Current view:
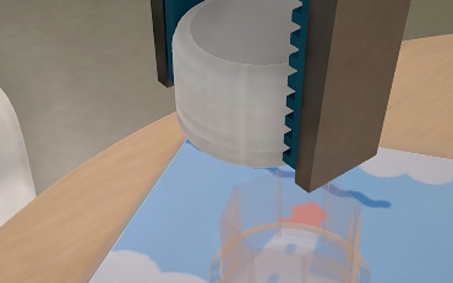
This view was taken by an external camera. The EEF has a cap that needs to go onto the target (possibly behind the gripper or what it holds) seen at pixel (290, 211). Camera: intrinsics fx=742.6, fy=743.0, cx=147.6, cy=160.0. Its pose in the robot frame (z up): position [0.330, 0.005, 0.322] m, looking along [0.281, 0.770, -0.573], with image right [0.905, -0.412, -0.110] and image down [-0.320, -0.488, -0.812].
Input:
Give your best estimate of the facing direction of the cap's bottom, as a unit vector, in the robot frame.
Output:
[0.01, 0.10, -1.00]

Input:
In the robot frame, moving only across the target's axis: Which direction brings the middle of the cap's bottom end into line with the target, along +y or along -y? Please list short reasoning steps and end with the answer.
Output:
Move right ≈ 5.8 mm, along [0.85, -0.53, 0.00]
Move to the far side ≈ -13.4 mm, along [0.53, 0.85, 0.00]
y: 5.8 × -0.53 + -13.4 × 0.85 = -14.5 mm
=> -y

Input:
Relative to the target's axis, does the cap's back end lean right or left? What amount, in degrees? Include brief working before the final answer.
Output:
Bottom at [259, 120]
20 mm back along its center line: [261, 33]
If it were straight, that would be at [257, 28]
The difference has a component of 4.5 px right
At about 5.51 px/mm, that's 4.5 / 5.51 = 0.8 mm
Its back end leans asin(0.8 / 20) = 2° that way, so its bottom points left
=> right, 2°

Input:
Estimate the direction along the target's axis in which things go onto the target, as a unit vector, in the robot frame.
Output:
[0.00, 0.00, -1.00]

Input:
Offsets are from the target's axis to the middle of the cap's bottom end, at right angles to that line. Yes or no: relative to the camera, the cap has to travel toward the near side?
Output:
Yes

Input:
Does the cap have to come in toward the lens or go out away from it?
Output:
in

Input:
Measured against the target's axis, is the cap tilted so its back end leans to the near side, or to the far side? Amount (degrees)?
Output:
near side, 5°

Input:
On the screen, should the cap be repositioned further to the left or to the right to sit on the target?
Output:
It should be repositioned further to the right.

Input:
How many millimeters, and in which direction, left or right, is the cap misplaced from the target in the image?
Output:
5.8 mm, left
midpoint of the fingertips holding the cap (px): [258, 110]
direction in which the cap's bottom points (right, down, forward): [0.08, 0.76, 0.65]
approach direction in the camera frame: [0.11, 0.81, 0.57]
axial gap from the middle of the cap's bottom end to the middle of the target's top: 12.6 mm
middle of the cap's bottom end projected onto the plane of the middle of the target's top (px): [260, 170]
